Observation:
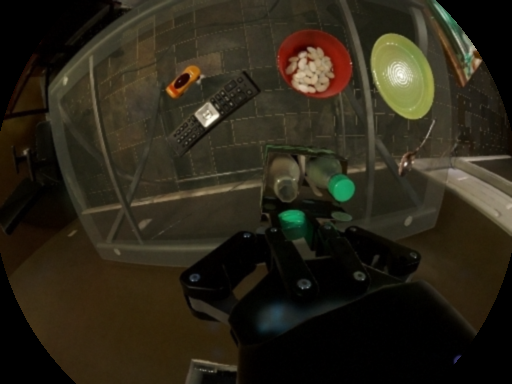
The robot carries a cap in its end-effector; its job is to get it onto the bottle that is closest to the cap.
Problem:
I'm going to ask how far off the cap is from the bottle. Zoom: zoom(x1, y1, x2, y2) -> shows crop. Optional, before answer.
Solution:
zoom(240, 170, 340, 270)
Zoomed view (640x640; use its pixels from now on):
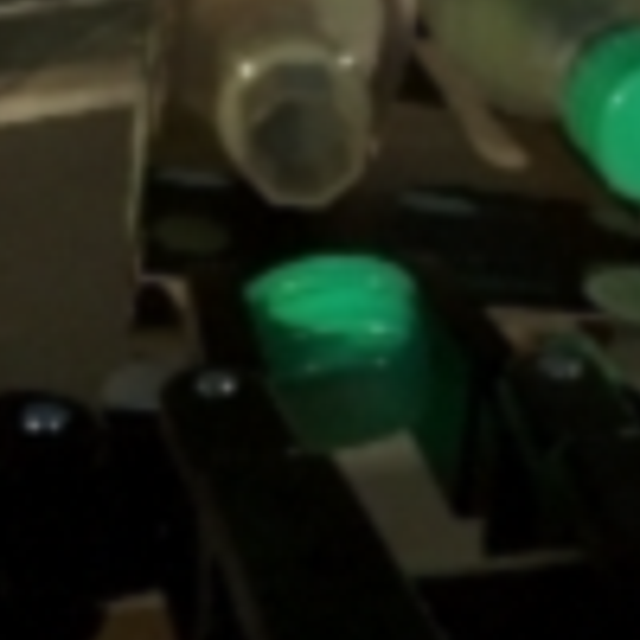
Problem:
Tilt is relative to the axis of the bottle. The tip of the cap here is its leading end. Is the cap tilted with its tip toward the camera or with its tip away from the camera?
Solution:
It's tilted 26.7° with its tip toward the camera.
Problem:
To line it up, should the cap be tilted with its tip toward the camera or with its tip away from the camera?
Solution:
Tilt it 26.7° with its tip away from the camera.
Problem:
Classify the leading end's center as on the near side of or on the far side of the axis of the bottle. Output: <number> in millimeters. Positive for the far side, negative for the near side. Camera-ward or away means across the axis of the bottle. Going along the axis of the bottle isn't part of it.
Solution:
10.8
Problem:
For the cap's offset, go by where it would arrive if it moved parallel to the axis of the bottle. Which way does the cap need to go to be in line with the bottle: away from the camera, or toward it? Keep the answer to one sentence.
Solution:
It needs to go toward the camera.
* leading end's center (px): [324, 305]
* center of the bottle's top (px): [303, 149]
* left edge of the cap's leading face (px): [232, 320]
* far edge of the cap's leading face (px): [338, 348]
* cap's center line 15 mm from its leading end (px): [336, 401]
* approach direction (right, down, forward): [0.05, -0.39, 0.92]
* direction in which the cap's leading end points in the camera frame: [0.00, -0.77, 0.64]
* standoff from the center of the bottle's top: 28.4 mm
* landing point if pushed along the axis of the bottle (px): [303, 213]
